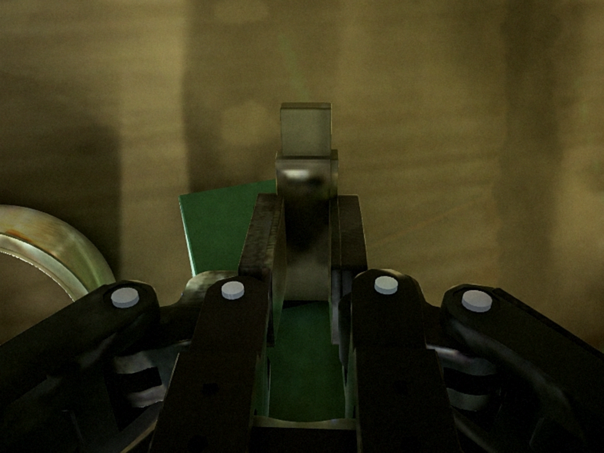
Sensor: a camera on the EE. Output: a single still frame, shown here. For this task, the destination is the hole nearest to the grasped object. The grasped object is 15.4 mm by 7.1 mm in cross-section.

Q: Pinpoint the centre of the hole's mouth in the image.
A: [302, 294]
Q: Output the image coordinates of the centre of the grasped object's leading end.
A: [308, 294]
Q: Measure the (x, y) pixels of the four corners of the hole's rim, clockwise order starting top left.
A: [270, 290], [324, 278], [334, 298], [277, 311]
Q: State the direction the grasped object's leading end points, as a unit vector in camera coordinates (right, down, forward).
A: [0.01, 0.85, 0.52]
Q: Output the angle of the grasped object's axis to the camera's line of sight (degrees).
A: 52 degrees
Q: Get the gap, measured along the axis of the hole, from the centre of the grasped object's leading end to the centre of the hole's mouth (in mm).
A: 0.5 mm
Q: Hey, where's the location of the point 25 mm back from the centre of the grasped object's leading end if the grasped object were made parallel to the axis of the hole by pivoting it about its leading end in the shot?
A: [308, 225]
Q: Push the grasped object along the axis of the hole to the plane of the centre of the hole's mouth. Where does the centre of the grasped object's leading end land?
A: [308, 295]
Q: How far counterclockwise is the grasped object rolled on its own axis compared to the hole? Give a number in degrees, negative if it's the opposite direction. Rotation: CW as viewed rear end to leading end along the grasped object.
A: -19
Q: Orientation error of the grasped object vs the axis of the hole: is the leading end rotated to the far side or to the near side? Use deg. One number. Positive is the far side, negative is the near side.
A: -7
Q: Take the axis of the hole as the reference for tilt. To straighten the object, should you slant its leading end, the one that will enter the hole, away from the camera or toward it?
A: away
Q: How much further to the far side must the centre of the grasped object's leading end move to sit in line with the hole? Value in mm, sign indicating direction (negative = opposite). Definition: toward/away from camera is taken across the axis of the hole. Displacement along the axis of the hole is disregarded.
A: 0.5
